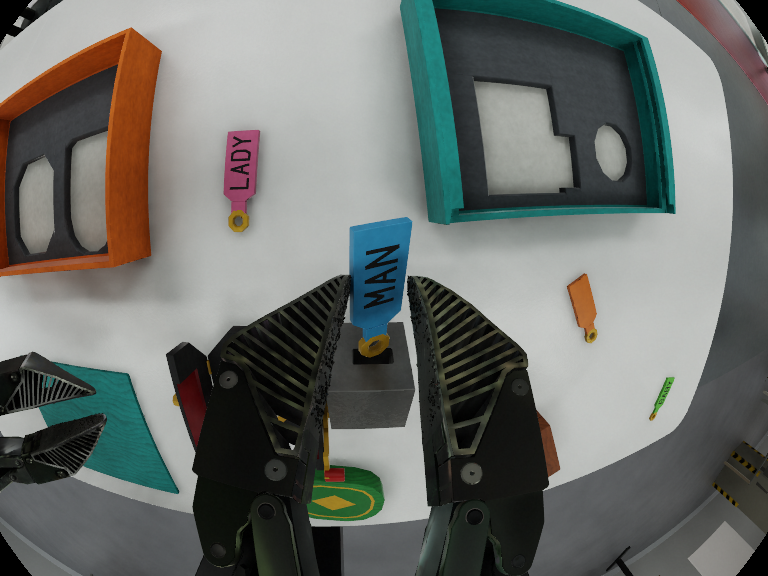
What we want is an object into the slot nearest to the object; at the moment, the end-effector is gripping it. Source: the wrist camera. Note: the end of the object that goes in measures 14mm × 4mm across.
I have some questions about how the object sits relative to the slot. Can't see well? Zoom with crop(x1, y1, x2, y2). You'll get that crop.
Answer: crop(300, 240, 440, 380)
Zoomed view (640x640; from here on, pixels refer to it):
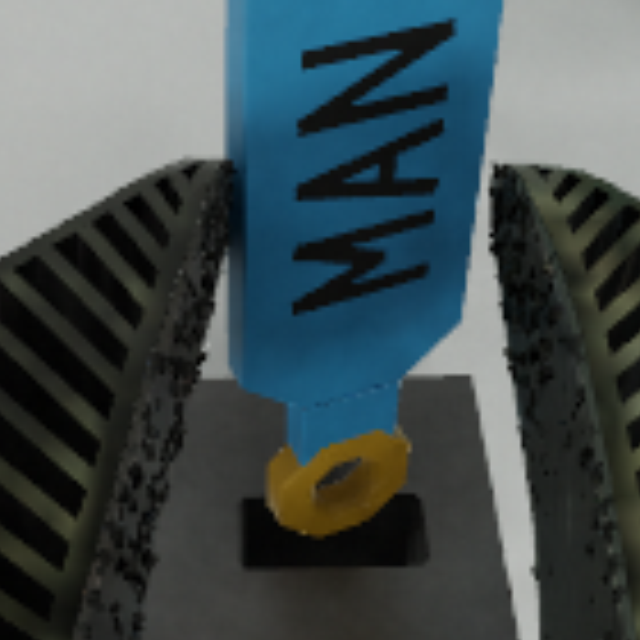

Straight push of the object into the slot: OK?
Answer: No. Roll the object 22° clockwise, as seen from its tail end. Then guide it straight in.

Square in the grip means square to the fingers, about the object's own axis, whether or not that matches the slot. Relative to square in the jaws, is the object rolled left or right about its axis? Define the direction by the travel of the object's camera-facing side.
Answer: right
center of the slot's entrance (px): (331, 531)
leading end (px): (335, 517)
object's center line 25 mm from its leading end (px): (346, 342)
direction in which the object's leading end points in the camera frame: [-0.06, 0.78, 0.63]
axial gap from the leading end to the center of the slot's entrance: 2 mm
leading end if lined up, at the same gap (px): (332, 522)
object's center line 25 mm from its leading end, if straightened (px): (348, 344)
